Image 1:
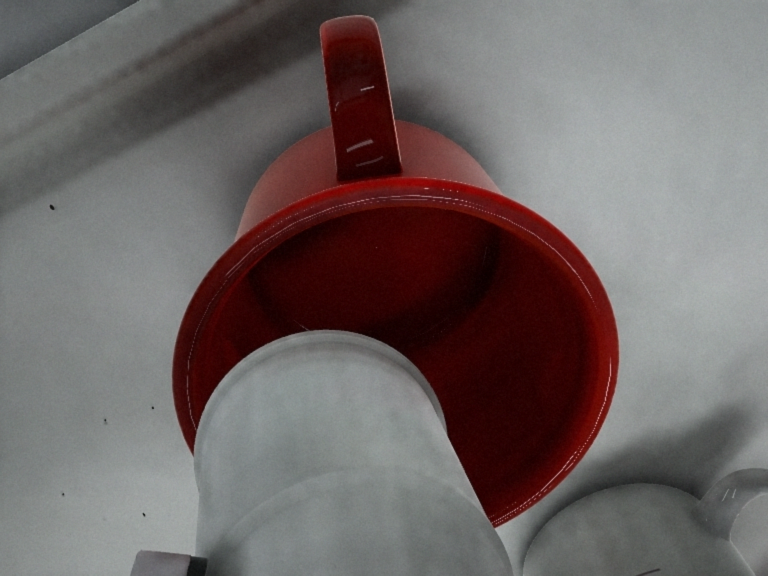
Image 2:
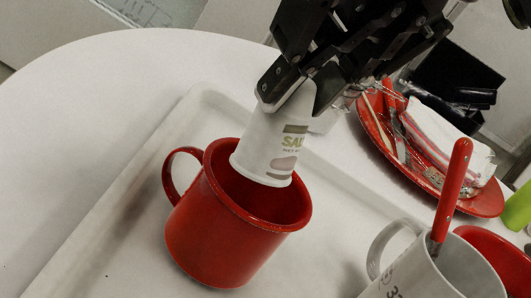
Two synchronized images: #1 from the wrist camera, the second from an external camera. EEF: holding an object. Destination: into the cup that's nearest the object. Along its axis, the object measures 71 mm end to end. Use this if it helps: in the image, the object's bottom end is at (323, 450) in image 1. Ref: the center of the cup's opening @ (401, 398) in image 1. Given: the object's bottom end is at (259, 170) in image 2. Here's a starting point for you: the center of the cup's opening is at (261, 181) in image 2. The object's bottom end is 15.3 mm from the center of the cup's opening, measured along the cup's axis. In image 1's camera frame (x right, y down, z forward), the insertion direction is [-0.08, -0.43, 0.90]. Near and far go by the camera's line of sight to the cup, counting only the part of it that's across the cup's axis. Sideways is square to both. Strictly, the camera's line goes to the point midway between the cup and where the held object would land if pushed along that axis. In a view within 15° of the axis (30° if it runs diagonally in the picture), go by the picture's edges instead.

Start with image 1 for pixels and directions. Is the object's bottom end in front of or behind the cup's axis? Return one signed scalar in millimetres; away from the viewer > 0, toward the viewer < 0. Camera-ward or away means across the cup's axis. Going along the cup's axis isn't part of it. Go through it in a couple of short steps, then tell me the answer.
Image 1: leading end at (323, 450), cup at (401, 398)
Image 2: leading end at (259, 170), cup at (261, 181)
Let g be the gap along the axis, d the offset away from image 1's camera, and s the offset to the right in image 1
s ≈ -15.9 mm
In image 1 it looks 6.7 mm out along the axis: 0.58 g + 0.81 d + 0.08 s = 6.7
In image 2 it looks 5.0 mm out along the axis: 0.85 g - 0.13 d + 0.51 s = 5.0
Solving: g = 15.3 mm, d = -1.1 mm
Final answer: -1.1
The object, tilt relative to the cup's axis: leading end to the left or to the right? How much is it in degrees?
6° left
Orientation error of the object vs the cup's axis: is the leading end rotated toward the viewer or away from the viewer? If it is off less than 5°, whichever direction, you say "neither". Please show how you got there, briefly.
If it were straight, the object would be seen about 39° from end-on
It's seen about 24° from end-on
Its tail end leans 39 - 24 = 15° toward the viewer, so its leading end points away from the viewer
Final answer: Away
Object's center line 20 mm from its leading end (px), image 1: (334, 503)
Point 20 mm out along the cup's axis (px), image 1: (413, 463)
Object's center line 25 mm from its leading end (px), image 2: (273, 138)
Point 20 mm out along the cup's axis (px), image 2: (275, 161)
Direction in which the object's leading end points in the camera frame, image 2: [-0.36, 0.88, 0.31]
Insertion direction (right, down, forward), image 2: [-0.51, 0.71, 0.49]
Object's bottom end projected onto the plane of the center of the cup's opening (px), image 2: (248, 185)
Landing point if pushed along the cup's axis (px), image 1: (323, 401)
